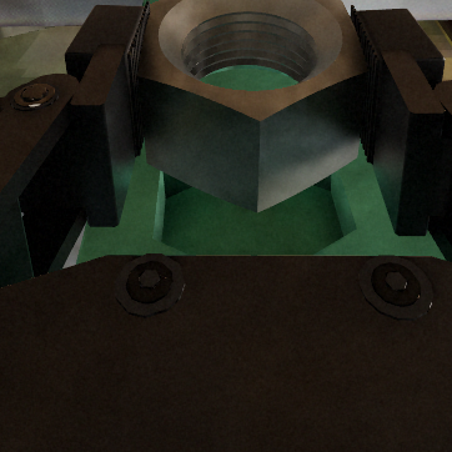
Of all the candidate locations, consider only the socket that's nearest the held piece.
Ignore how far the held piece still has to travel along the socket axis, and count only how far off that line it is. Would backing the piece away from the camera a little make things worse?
No

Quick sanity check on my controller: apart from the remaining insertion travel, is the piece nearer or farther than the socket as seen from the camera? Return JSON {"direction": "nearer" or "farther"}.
{"direction": "nearer"}

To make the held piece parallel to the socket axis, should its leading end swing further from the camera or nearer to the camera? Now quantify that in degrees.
7° nearer

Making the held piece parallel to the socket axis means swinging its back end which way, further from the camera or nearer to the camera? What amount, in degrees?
7° further

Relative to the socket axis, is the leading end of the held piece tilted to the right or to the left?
Left

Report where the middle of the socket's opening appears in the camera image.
(250, 190)

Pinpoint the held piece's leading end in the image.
(248, 120)

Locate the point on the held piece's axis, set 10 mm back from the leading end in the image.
(249, 75)

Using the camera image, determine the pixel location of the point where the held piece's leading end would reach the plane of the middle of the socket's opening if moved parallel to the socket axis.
(250, 225)
